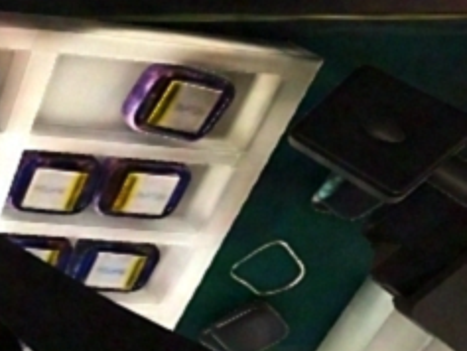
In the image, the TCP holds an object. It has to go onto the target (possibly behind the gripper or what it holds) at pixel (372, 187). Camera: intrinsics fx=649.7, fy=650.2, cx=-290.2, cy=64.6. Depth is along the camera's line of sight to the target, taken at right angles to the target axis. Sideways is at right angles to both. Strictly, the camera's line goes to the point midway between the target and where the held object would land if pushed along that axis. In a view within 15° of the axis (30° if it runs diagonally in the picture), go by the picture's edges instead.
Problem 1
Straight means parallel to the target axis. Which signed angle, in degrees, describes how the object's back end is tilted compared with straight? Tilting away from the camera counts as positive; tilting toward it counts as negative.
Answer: -7°

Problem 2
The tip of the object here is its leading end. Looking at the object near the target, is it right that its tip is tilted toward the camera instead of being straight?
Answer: No

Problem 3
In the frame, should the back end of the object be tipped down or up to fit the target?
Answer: down

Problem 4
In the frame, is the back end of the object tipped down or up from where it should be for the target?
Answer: up

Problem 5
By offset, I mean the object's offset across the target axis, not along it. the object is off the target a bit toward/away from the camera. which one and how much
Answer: toward, 6.5 mm
